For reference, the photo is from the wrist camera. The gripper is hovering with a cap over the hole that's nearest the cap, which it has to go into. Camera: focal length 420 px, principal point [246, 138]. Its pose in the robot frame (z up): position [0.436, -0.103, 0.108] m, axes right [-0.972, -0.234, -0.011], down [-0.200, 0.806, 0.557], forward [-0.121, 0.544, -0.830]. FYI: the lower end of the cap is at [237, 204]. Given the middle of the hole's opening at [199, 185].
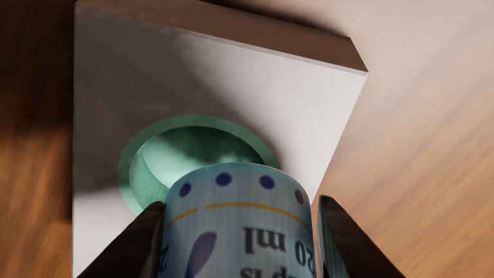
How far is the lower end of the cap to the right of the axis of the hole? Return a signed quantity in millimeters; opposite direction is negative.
10
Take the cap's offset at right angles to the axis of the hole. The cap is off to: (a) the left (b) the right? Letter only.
b
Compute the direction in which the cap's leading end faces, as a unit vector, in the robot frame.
[0.08, -0.22, -0.97]
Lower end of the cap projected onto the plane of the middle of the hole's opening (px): [238, 175]
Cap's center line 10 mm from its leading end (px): [236, 242]
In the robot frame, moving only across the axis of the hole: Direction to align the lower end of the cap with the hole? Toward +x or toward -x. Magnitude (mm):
9 mm +x
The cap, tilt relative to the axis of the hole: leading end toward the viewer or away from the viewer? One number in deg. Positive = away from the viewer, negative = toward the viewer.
-13
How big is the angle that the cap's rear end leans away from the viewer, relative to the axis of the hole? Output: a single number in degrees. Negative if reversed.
13
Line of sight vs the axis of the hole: 41 deg
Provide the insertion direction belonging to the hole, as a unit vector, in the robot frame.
[0.00, 0.00, -1.00]
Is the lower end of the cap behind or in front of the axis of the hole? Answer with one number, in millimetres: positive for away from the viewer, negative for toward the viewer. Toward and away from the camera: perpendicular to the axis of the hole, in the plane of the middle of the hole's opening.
-5
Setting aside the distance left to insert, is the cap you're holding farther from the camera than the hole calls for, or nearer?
Nearer
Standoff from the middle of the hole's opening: 11 mm
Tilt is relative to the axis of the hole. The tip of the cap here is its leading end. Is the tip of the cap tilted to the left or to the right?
The tip is tilted to the left.
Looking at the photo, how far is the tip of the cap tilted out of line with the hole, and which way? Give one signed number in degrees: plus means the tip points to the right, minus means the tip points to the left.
-3°
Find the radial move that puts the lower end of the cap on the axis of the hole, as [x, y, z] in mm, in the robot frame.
[9.2, 5.8, 0.0]
